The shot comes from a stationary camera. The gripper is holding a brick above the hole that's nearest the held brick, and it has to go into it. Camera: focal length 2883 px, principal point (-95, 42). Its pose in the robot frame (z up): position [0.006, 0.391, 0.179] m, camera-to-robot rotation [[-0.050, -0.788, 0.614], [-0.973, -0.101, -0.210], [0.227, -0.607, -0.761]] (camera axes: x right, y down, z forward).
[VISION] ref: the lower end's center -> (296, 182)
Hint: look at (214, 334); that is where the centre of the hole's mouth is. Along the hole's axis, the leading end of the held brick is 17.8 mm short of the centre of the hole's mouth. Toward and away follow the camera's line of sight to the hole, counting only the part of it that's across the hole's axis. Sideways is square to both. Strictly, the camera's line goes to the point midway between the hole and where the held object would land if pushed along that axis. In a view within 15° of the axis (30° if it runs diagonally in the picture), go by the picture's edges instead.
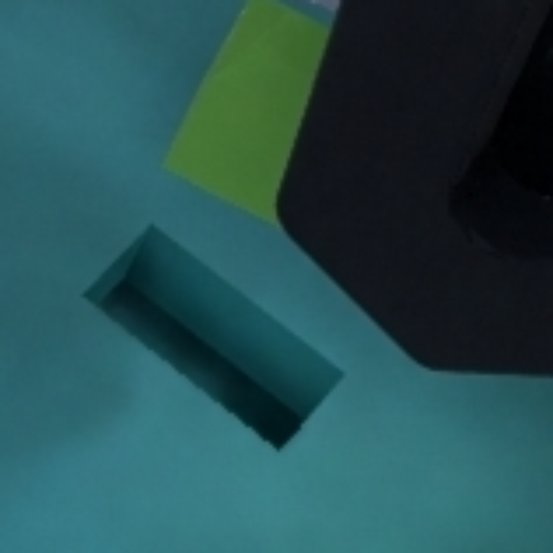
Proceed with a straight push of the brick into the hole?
No. Turn the brick 15° clockwise, as seen from its rear end. Then guide it straight in.
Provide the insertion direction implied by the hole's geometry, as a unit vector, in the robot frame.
[0.00, 0.00, -1.00]
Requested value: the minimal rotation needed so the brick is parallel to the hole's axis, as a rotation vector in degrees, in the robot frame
[-2, 1, 0]
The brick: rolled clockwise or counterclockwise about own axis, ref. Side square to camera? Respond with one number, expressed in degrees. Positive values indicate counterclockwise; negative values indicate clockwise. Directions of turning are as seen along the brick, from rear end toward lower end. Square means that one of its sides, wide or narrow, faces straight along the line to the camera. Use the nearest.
7
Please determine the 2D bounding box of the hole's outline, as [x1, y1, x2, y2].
[81, 223, 346, 451]
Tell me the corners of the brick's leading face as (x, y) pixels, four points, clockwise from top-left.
(202, 81), (428, 198), (393, 287), (161, 166)
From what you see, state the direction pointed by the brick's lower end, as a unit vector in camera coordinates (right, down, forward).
[-0.25, 0.60, 0.76]
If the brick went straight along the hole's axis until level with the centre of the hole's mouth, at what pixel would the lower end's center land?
(209, 332)
